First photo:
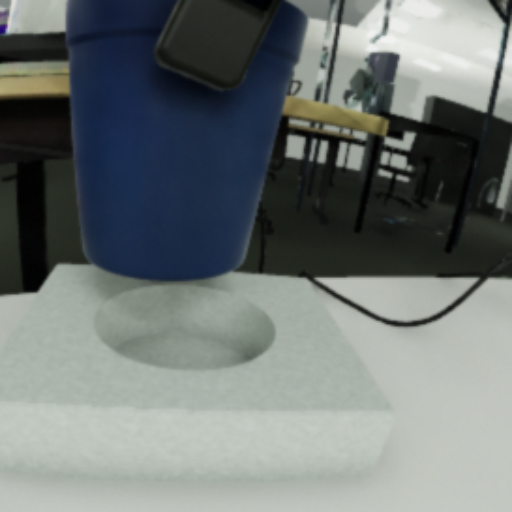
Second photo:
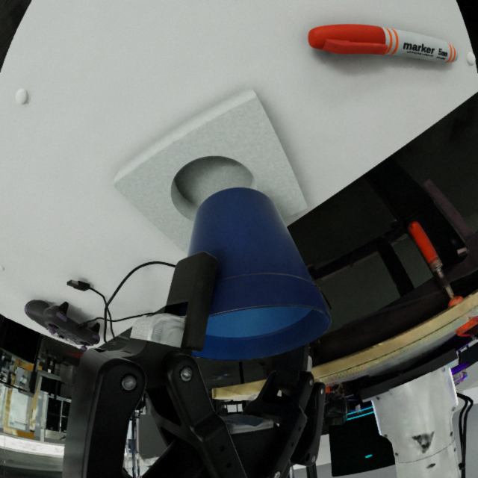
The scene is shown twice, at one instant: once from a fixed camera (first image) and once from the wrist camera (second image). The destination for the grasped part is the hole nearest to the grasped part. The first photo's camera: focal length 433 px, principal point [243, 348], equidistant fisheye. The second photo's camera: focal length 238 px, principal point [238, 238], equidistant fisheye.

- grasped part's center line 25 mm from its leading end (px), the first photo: [168, 184]

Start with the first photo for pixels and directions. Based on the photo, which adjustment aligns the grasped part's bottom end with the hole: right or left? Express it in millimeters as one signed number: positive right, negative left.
9

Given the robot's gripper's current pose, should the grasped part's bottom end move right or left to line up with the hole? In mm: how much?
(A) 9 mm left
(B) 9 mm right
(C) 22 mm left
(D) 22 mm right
B
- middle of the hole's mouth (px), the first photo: [185, 319]
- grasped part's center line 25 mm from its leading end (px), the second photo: [240, 247]
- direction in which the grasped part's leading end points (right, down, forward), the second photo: [-0.10, -0.73, 0.68]
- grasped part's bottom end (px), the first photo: [164, 254]
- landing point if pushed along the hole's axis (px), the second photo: [234, 203]
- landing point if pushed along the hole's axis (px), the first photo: [161, 299]

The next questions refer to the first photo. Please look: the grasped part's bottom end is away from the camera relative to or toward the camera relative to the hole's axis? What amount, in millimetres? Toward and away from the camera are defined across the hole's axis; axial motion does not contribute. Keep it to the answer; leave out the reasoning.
15 mm away
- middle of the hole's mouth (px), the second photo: [213, 194]
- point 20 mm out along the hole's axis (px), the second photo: [214, 212]
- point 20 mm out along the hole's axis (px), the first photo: [189, 264]
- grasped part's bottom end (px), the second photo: [236, 219]

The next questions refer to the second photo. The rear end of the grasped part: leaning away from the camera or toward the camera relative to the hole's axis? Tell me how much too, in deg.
0°

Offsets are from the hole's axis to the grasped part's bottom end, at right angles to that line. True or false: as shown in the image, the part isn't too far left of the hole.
True

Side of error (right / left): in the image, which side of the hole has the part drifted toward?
Right

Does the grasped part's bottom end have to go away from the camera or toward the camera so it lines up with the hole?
toward

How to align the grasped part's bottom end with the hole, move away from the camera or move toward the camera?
toward
